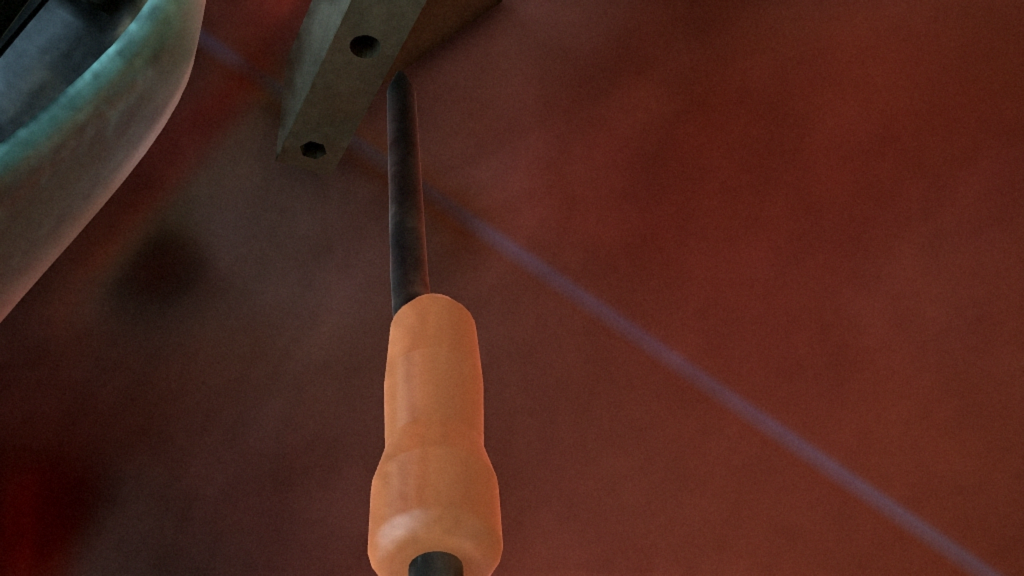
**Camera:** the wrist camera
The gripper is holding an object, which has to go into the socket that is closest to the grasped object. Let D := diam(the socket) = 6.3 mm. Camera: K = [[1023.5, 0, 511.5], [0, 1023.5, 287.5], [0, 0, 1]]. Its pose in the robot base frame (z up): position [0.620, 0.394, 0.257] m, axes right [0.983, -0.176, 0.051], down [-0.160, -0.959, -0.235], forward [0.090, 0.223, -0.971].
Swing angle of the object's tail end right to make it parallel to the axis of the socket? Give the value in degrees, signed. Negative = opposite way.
-1
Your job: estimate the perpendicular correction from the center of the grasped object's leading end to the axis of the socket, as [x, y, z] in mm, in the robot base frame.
[-6.6, 2.2, 3.1]
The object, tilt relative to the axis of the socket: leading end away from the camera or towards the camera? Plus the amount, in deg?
away, 18 degrees
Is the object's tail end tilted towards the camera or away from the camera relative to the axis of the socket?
towards
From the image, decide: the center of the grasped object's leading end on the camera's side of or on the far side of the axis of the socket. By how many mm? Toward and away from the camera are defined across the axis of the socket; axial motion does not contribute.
far side, 2.7 mm
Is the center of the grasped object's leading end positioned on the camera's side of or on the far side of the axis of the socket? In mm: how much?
far side, 2.7 mm
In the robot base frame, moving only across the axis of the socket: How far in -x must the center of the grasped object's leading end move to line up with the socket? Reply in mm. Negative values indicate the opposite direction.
+6.6
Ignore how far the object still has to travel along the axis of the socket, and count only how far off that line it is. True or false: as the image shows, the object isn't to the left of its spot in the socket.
True
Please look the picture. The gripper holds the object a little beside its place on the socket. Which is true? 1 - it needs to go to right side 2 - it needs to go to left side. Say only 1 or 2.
2
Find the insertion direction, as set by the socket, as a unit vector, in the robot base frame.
[0.14, 0.93, -0.34]
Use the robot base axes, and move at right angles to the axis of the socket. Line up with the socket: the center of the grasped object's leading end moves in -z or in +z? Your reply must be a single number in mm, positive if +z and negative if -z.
+3.1
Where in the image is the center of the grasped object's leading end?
(400, 75)
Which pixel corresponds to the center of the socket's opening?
(365, 47)
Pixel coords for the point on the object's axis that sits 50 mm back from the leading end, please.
(402, 215)
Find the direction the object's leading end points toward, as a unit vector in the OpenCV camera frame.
[-0.09, -0.62, 0.78]
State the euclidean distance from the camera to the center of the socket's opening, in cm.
21.2 cm
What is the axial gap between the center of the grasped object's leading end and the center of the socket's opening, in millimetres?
4.4 mm
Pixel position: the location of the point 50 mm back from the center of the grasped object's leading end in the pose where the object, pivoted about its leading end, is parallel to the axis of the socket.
(395, 282)
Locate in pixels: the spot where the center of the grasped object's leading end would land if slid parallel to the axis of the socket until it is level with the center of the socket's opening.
(400, 59)
